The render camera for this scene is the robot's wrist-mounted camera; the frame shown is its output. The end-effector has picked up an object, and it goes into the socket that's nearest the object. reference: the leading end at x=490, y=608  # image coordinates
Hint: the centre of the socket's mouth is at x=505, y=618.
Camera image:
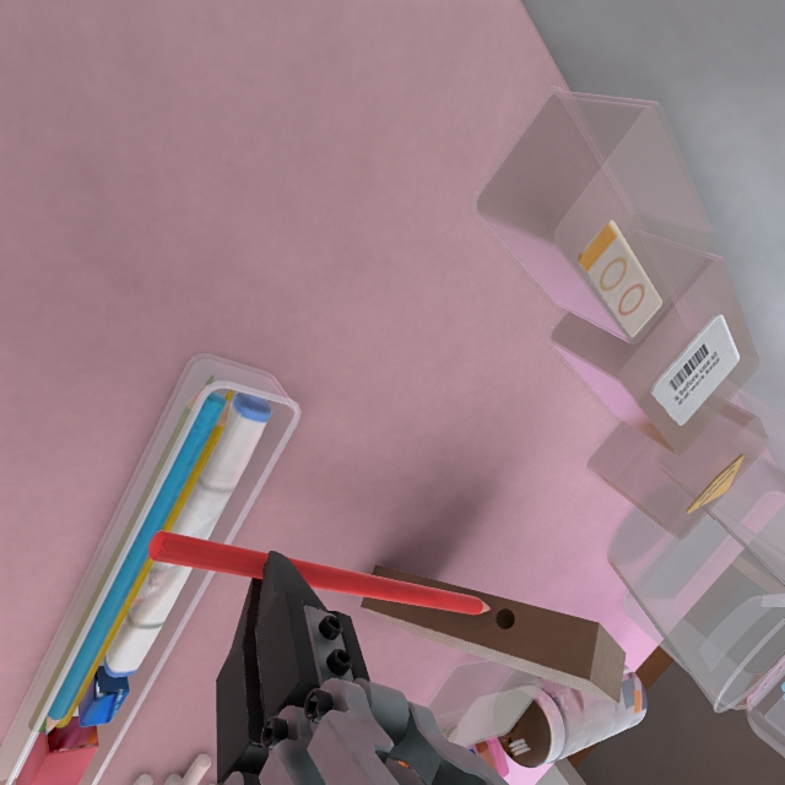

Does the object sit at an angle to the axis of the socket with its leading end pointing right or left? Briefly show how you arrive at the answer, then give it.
Leading end at x=490, y=608
50 mm back along its center line: x=427, y=596
If it were straight, that would be at x=445, y=574
The difference has a component of 21.5 px left
At about 2.32 px/mm, that's 21.5 / 2.32 = 9.3 mm
Its rear end leans asin(9.3 / 50) = 11° that way, so its leading end points right
Answer: right

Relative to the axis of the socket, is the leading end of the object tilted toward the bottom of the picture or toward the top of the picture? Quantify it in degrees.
up, 8 degrees

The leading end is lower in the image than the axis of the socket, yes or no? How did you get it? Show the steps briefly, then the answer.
Leading end at x=490, y=608, socket at x=505, y=618
Gap along the axis ≈ 6.6 mm
Pushed straight in, it lands at x=496, y=612
Its miss has a component of 7.5 px toward the top of the picture
Scale that way ≈ 2.25 px/mm
Offset = 7.5 / 2.25 = 3.3 mm
Answer: no
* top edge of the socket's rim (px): x=504, y=608
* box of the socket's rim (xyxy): [495, 608, 514, 629]
